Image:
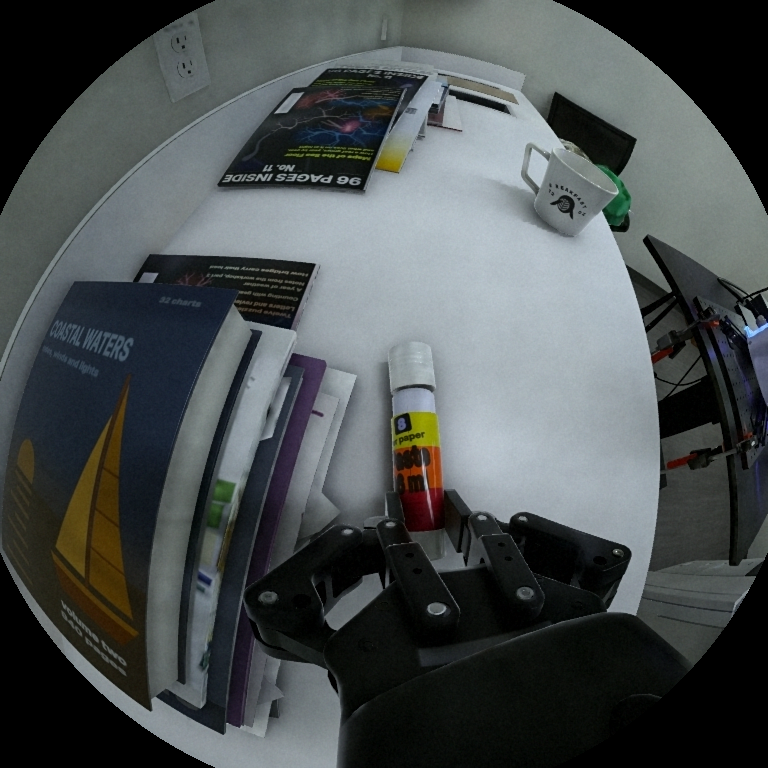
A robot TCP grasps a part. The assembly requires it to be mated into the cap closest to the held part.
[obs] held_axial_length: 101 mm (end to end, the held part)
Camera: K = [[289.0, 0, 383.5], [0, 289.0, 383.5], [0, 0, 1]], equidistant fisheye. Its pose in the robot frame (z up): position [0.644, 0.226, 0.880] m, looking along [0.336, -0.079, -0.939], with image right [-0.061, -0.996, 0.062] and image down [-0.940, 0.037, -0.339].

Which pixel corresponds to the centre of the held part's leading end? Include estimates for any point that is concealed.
(413, 394)
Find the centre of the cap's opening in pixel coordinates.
(413, 391)
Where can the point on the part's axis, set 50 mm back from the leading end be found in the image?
(417, 472)
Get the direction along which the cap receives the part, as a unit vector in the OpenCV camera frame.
[-0.06, -0.94, 0.34]
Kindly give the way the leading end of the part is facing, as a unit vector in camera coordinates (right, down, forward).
[-0.03, -0.92, 0.39]
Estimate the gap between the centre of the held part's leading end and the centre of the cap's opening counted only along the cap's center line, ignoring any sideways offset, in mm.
1.3 mm
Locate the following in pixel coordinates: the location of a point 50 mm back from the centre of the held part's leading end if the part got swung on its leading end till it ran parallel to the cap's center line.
(419, 472)
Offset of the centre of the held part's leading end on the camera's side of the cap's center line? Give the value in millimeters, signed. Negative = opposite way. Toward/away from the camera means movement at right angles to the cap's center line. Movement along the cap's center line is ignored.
-1.5
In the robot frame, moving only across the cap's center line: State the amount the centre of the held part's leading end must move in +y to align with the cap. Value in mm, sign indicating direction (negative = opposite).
-0.2
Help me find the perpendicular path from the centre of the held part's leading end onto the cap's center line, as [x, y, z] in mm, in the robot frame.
[0.0, -0.2, 1.6]
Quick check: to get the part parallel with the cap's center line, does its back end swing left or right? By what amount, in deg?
right, 1°
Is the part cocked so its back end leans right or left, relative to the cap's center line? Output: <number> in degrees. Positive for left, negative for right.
1
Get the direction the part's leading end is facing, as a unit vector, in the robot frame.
[1.00, -0.03, -0.05]
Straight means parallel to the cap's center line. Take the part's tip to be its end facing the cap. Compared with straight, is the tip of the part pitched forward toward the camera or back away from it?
The tip is pitched back away from the camera.
